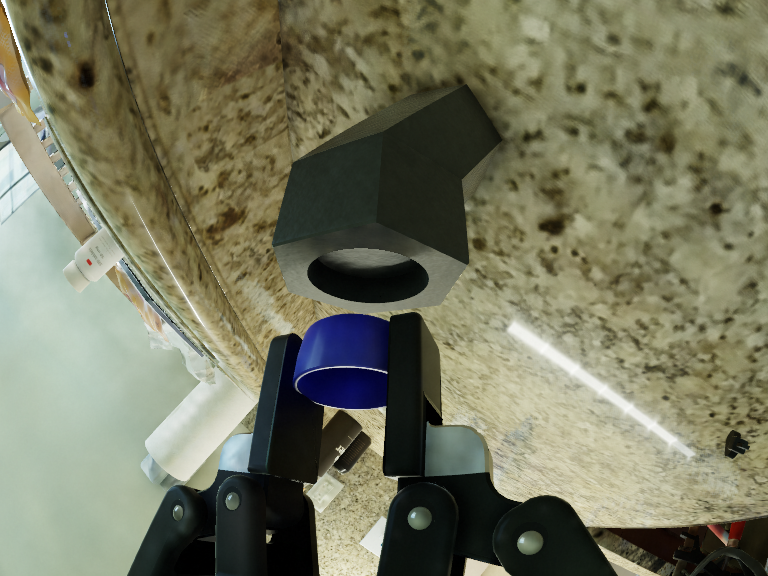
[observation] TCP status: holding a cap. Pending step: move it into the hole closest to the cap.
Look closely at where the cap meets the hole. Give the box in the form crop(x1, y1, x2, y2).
crop(260, 190, 530, 460)
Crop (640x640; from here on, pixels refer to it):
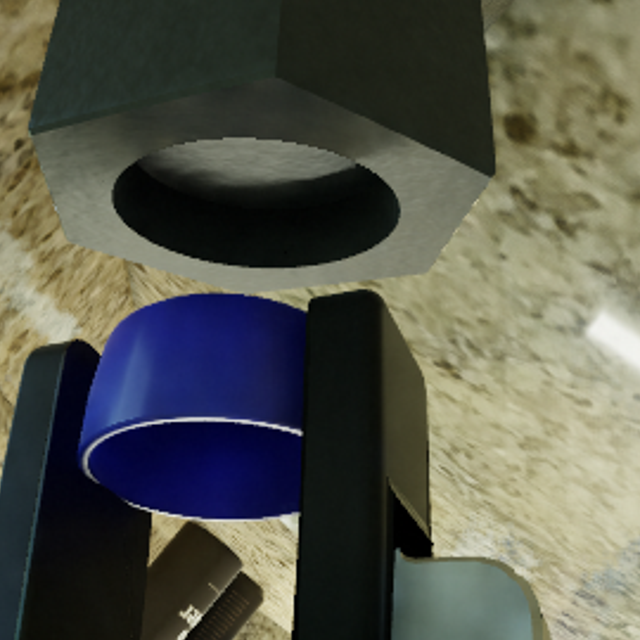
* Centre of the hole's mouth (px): [255, 213]
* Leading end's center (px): [227, 354]
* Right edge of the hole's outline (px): [399, 225]
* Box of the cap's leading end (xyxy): [107, 285, 349, 408]
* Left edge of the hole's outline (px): [109, 201]
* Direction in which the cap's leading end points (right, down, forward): [0.02, -0.79, 0.62]
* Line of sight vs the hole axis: 64 deg
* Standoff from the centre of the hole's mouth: 17.9 mm
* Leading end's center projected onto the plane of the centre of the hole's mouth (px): [238, 213]
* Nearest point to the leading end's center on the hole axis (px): [244, 355]

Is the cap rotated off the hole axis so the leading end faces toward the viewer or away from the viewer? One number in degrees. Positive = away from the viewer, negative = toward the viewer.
14
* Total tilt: 14 deg
